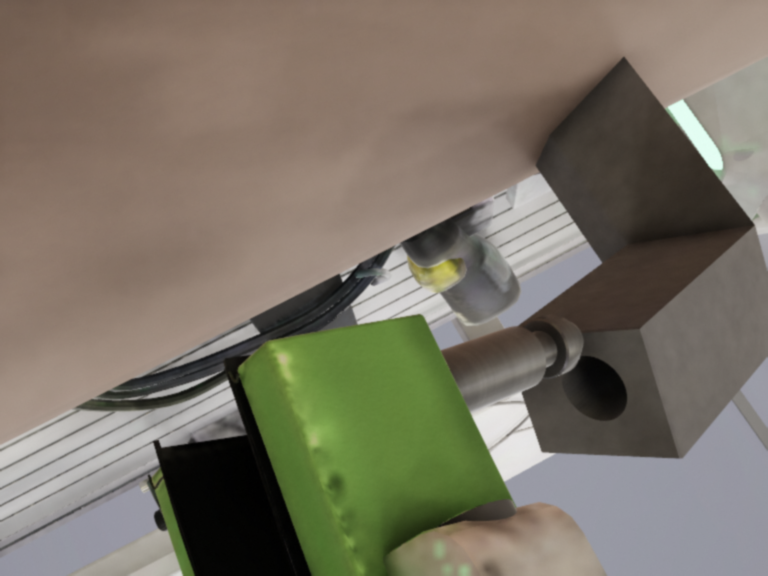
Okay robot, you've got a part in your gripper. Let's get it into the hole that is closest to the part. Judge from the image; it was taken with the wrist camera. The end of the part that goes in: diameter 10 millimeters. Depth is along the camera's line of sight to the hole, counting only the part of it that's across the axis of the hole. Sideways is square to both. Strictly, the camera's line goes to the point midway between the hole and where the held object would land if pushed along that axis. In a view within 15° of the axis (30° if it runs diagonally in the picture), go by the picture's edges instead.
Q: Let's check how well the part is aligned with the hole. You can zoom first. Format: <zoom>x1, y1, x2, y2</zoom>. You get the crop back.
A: <zoom>340, 220, 650, 530</zoom>
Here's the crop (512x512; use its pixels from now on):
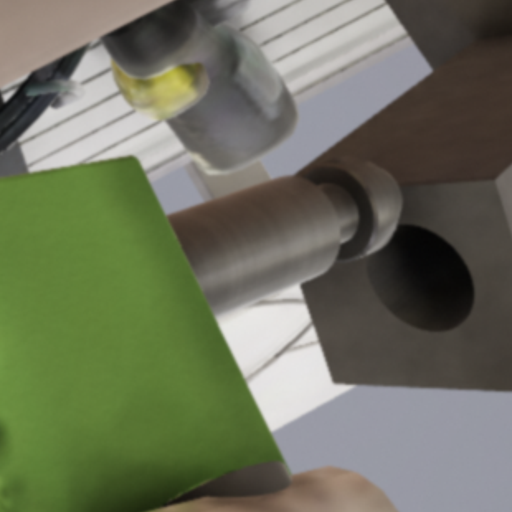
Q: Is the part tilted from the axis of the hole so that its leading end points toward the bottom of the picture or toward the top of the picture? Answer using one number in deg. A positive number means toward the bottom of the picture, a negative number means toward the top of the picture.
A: 10.2
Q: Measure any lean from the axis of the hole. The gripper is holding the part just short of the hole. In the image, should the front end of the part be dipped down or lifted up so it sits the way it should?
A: up
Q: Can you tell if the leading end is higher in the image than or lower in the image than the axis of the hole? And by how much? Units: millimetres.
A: higher, 9.1 mm
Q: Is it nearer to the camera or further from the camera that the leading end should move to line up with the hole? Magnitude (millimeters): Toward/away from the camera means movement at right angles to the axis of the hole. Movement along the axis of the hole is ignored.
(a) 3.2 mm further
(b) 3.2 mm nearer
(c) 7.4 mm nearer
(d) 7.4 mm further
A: d
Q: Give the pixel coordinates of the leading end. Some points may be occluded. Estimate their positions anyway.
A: (376, 196)
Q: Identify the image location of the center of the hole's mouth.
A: (418, 278)
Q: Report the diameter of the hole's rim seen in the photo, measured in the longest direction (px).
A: 123 px
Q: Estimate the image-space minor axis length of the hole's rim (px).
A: 90 px
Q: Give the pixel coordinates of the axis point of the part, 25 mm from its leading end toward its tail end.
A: (222, 255)
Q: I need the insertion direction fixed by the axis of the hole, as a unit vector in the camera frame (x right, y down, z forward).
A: [0.65, -0.37, 0.67]
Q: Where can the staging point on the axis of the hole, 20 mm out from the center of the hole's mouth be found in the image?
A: (318, 371)
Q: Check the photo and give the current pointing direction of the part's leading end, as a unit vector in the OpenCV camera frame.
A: [0.70, -0.17, 0.70]
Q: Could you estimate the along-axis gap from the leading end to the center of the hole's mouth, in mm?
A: 4.8 mm
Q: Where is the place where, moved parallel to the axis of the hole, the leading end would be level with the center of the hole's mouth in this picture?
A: (400, 177)
